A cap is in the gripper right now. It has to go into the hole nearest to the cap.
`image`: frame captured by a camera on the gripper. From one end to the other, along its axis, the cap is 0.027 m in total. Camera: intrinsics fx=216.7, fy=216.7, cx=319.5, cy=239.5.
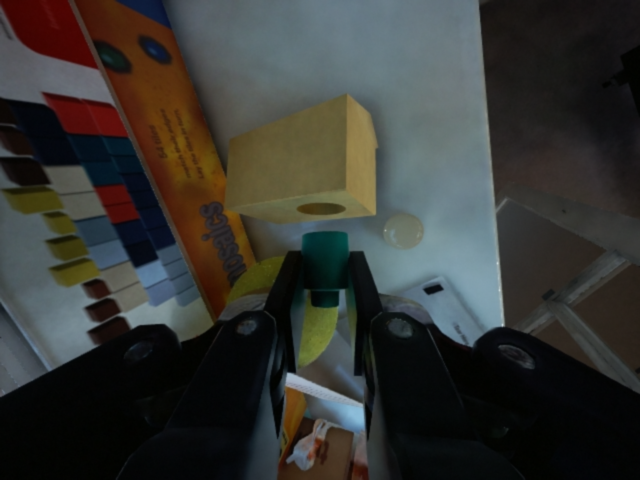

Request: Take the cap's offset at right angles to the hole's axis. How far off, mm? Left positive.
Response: -1.8 mm

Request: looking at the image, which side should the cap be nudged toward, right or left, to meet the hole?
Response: left

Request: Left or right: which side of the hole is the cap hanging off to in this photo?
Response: right
